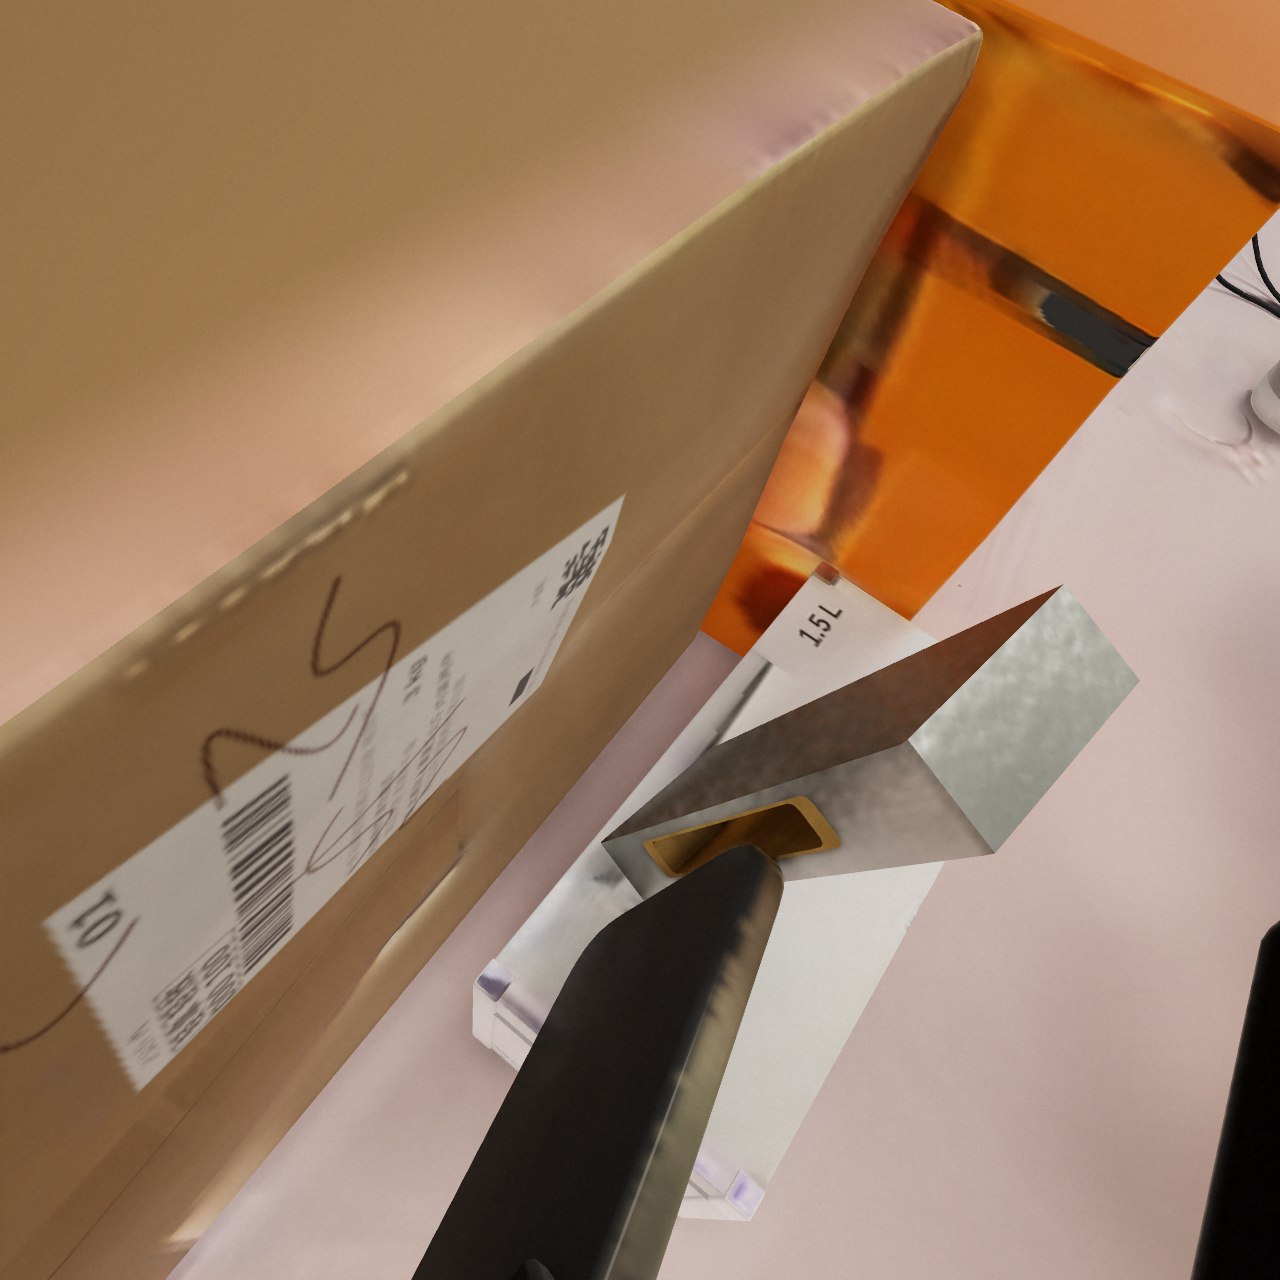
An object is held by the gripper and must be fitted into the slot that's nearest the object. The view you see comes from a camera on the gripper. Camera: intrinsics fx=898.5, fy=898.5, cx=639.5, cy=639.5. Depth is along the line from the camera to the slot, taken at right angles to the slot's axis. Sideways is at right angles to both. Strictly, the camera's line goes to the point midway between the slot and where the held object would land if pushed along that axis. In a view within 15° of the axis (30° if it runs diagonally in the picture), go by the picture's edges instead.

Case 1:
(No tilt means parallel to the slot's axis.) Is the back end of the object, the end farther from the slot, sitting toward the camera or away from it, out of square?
Toward the camera
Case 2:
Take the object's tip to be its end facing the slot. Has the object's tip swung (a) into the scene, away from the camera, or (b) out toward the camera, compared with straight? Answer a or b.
a
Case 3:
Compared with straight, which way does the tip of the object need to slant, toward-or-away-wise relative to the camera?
Toward the camera
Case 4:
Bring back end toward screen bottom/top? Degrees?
Toward screen top, 18°
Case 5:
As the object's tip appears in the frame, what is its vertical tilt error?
Tip tilted up
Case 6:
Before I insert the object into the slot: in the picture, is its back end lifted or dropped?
Dropped
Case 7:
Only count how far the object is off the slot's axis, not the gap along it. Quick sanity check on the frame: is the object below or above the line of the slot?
Below
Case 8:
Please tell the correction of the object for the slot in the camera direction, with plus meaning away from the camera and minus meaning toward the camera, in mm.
-14.4 mm
